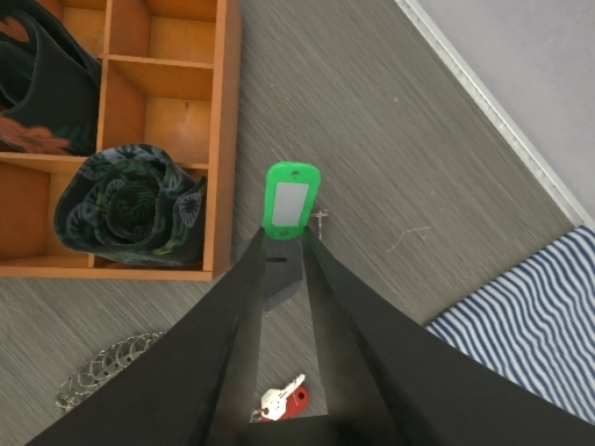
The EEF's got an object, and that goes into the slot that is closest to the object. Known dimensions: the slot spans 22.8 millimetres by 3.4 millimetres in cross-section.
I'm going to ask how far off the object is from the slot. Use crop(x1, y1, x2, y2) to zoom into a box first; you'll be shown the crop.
crop(200, 120, 370, 290)
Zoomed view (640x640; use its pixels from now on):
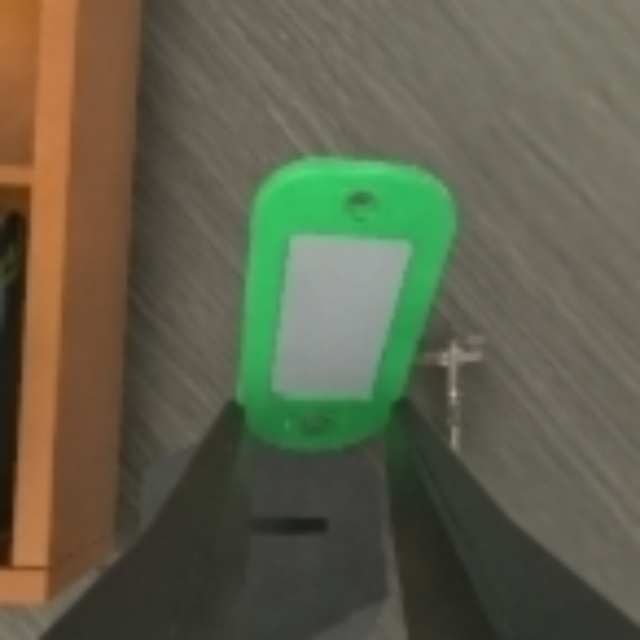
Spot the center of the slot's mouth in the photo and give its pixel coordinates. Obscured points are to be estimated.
(263, 525)
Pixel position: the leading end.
(309, 444)
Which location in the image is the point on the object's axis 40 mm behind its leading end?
(351, 239)
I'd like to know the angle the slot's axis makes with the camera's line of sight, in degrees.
27°
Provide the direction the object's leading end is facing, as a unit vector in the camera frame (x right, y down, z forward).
[-0.17, 0.63, 0.76]
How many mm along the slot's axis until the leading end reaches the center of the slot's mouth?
26.4 mm
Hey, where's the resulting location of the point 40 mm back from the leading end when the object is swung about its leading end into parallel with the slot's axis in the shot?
(347, 245)
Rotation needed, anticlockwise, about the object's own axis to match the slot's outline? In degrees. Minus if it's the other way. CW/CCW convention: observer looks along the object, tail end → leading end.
-2
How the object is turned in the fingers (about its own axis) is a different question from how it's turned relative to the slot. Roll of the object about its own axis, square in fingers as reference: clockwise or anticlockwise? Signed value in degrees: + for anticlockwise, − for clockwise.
2
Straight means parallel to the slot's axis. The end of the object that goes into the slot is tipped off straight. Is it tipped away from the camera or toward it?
toward
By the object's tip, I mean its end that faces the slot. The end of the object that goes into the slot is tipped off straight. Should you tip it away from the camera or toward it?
away
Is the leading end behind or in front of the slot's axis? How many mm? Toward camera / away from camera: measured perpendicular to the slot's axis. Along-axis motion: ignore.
Behind, 0.6 mm
